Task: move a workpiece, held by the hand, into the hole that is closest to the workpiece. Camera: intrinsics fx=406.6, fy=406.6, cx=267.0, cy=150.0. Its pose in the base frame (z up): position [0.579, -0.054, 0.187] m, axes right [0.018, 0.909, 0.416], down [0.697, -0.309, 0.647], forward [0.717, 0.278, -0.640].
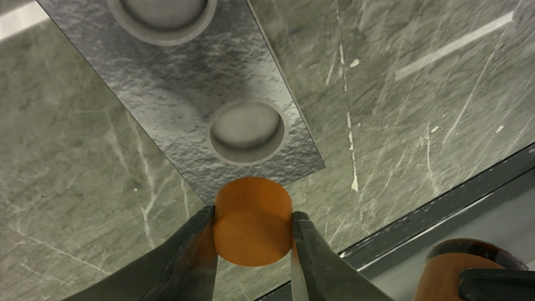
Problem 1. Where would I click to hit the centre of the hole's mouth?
[247, 133]
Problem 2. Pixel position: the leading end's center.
[253, 208]
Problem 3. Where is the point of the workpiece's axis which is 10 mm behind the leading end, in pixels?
[252, 228]
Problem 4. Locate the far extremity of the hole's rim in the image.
[253, 161]
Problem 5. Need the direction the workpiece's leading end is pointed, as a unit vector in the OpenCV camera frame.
[-0.01, -0.56, 0.83]
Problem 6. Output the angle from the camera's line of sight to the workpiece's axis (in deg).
42.0
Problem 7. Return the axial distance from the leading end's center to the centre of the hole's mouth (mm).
35.1
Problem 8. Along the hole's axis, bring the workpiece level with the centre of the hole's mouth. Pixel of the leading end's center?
[241, 148]
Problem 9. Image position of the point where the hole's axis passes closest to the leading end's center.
[260, 192]
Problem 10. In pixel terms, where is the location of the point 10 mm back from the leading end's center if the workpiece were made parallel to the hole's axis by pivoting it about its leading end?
[257, 229]
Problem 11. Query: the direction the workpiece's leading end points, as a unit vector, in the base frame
[0.21, 0.40, -0.90]
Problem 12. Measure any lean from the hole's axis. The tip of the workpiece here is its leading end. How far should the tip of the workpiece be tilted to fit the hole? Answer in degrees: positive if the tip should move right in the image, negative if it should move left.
-8.2°
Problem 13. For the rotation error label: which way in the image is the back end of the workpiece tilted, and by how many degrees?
Left, 8.2°
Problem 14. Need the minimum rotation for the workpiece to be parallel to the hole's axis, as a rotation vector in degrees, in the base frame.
[-9, 5, 0]
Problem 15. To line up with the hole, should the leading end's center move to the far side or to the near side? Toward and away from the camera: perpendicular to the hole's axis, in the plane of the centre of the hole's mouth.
near side
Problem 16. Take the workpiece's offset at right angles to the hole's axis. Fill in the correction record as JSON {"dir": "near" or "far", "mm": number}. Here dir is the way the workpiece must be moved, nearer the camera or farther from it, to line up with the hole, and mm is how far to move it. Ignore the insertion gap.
{"dir": "near", "mm": 7.0}
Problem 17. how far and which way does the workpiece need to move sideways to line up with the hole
3.6 mm right
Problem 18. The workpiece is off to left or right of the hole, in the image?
Left
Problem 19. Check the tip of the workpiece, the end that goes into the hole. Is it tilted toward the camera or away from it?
Away from it
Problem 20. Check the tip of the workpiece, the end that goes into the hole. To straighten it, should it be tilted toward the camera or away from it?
Toward the camera
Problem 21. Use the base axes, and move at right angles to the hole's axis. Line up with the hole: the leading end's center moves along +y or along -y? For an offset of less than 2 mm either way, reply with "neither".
+y
